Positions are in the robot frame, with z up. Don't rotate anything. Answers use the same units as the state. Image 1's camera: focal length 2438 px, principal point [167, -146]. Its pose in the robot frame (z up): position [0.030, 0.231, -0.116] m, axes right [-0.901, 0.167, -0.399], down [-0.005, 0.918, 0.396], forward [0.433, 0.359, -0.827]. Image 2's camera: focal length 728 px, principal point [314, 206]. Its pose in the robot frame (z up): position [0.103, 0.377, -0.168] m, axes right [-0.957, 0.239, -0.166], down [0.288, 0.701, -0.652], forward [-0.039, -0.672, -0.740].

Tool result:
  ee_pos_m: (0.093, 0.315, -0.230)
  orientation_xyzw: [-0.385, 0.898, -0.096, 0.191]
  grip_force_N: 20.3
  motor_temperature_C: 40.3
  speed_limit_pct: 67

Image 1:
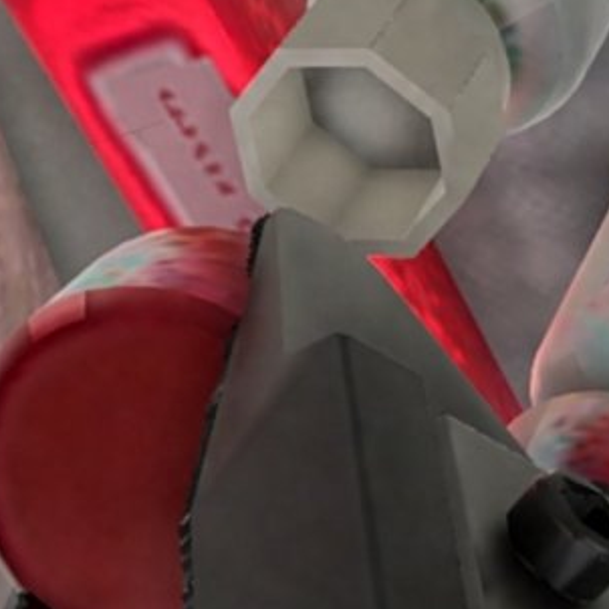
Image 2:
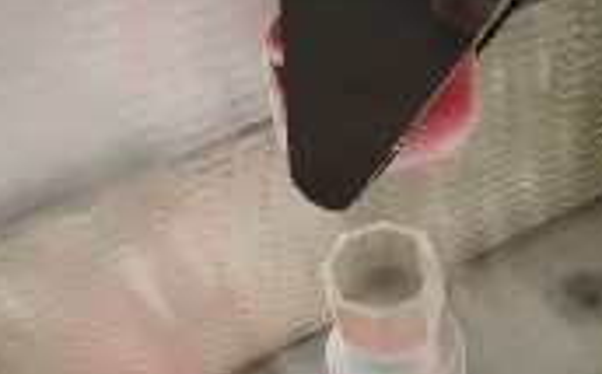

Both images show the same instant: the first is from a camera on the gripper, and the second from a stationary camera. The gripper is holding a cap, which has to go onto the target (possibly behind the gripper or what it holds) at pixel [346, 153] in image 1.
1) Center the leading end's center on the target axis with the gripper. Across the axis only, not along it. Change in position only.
(0.002, -0.001, 0.000)
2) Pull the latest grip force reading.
20.3 N
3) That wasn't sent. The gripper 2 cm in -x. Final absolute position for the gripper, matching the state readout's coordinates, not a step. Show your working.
Now at (0.093, 0.315, -0.230)
Move by (-0.020, 0.000, 0.000)
x: 0.093 - 0.020 = 0.073
y: 0.315 + 0.000 = 0.315
z: -0.230 + 0.000 = -0.230
Answer: (0.073, 0.315, -0.230)
